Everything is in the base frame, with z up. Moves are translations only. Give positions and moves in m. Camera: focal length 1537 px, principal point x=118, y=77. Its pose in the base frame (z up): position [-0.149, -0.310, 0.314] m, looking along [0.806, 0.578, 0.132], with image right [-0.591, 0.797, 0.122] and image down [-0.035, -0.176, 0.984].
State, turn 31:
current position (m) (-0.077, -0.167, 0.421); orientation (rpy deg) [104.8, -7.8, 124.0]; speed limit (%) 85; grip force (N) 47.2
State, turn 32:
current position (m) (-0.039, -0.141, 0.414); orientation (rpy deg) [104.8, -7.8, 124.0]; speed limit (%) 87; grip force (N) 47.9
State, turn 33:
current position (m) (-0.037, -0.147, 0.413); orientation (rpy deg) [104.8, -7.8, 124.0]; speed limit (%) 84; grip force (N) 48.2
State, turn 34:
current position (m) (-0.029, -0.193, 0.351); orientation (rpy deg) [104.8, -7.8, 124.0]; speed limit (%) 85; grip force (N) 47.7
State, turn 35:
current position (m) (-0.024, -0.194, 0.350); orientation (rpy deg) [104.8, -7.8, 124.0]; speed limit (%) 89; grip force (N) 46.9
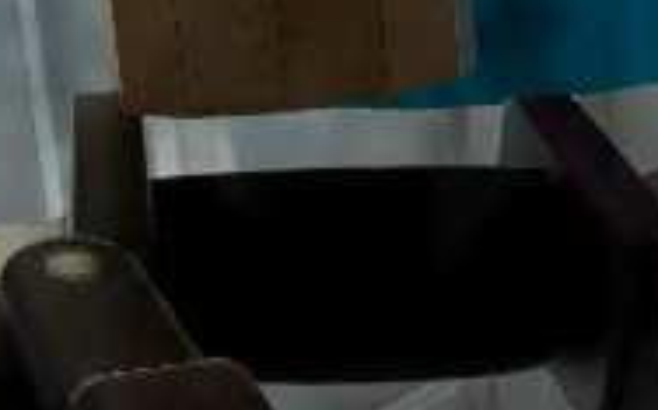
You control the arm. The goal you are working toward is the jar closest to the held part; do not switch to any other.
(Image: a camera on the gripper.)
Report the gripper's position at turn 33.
(-0.037, -0.147, 0.413)

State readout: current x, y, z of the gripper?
(-0.024, -0.194, 0.350)

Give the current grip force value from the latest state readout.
46.9 N

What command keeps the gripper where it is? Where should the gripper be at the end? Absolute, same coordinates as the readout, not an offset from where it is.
(-0.024, -0.194, 0.350)
